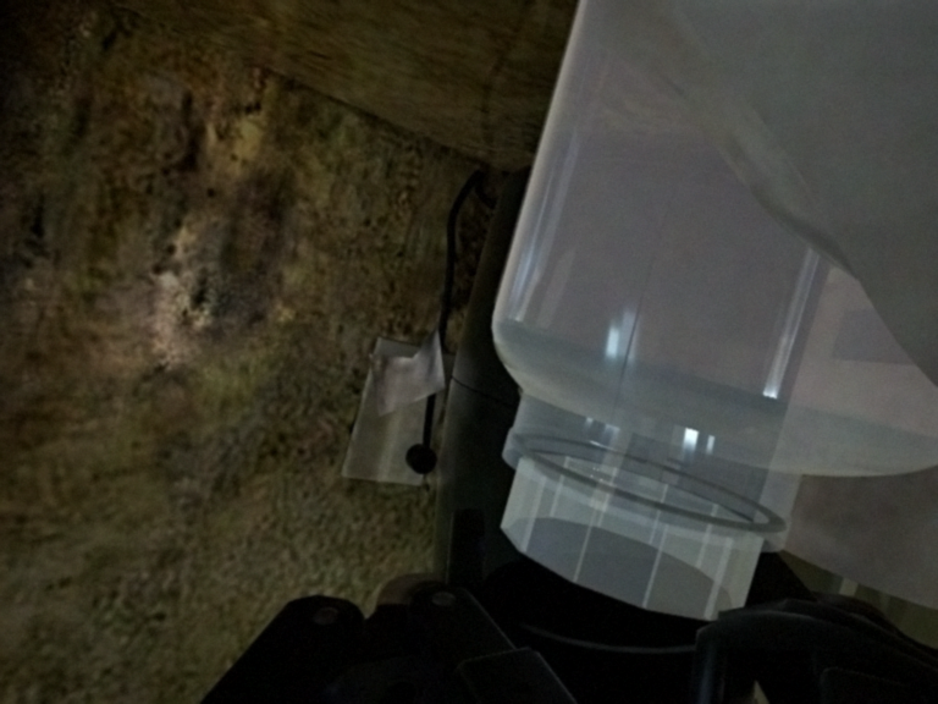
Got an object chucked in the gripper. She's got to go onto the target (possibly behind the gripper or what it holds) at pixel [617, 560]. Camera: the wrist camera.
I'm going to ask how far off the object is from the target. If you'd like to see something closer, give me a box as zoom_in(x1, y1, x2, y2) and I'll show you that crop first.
zoom_in(360, 204, 860, 704)
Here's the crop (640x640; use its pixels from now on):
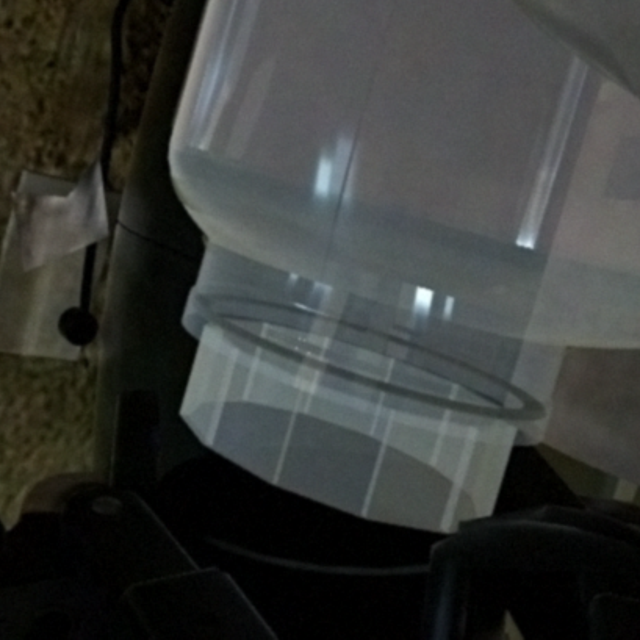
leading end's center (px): [323, 498]
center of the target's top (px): [329, 455]
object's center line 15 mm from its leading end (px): [321, 590]
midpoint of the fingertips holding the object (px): [303, 436]
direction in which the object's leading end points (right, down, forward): [0.02, -1.00, -0.02]
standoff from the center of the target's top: 8 mm
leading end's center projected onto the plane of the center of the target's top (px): [336, 453]
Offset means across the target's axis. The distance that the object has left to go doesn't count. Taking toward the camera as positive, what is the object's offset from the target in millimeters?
-3 mm
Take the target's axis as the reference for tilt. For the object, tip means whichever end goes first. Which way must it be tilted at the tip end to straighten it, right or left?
right
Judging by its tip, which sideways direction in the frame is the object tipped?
Left
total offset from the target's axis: 3 mm
